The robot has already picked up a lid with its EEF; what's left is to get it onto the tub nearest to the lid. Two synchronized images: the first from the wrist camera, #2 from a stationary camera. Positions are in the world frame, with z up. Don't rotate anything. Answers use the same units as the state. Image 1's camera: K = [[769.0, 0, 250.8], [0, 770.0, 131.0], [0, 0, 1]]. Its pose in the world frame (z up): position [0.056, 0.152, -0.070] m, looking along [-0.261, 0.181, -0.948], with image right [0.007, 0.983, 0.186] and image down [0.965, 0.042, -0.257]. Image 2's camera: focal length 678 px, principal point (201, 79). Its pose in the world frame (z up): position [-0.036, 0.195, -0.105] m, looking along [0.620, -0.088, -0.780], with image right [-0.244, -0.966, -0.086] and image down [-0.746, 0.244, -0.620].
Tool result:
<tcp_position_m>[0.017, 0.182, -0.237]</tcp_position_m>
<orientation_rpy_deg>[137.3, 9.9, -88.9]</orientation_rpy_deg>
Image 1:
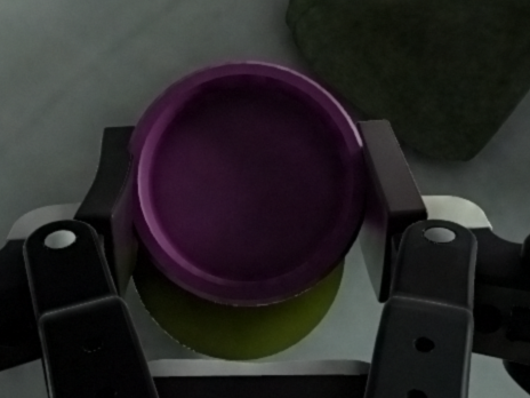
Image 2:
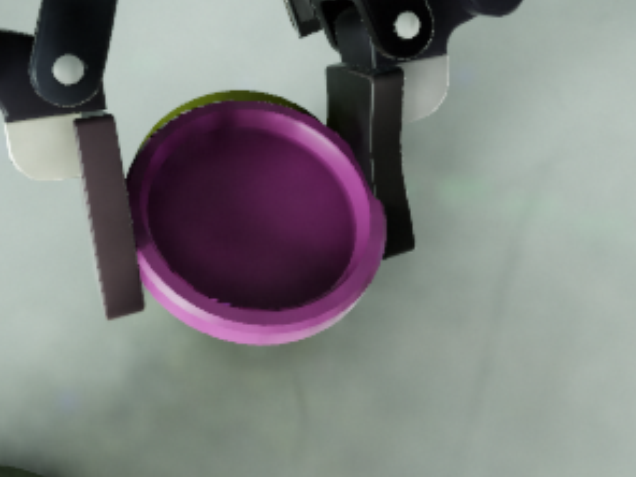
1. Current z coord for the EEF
-0.237

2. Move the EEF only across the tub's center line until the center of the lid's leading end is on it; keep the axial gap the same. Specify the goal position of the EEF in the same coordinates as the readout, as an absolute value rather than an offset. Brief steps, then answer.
Now at [0.017, 0.182, -0.237]
Move by [0.012, -0.001, 0.000]
x: 0.017 + 0.012 = 0.029
y: 0.182 - 0.001 = 0.181
z: -0.237 + 0.000 = -0.237
So: [0.029, 0.181, -0.237]

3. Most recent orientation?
[137.3, 9.9, -88.9]
